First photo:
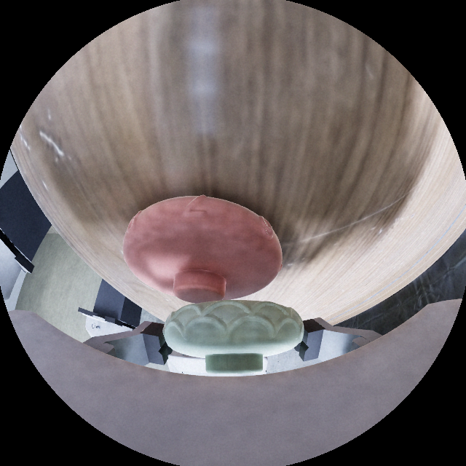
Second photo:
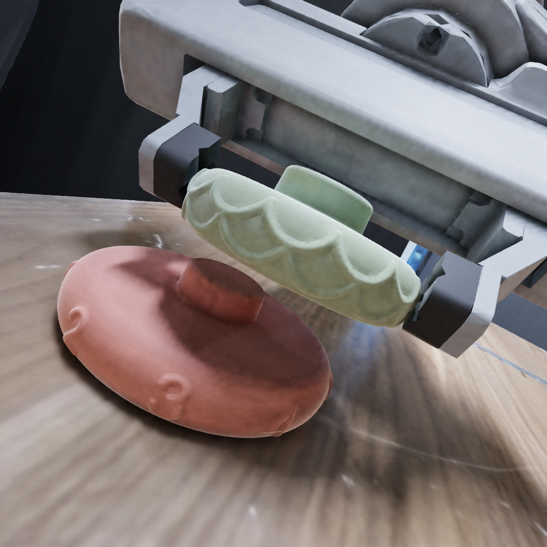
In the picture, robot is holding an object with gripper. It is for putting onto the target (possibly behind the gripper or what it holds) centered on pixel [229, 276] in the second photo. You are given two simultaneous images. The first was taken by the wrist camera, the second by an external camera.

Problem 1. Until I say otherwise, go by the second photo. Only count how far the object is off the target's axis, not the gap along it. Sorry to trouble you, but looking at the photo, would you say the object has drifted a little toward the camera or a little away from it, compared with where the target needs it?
toward
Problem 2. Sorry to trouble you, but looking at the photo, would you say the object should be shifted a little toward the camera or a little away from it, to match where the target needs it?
away
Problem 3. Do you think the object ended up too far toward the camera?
Yes
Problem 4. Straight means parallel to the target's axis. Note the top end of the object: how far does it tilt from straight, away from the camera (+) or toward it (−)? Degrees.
8°
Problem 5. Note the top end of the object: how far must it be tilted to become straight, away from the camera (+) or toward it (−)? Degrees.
-8°
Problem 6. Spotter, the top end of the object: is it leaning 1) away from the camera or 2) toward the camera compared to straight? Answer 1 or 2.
1
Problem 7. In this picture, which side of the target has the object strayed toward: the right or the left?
It has strayed toward the right.
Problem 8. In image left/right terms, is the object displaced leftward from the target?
No
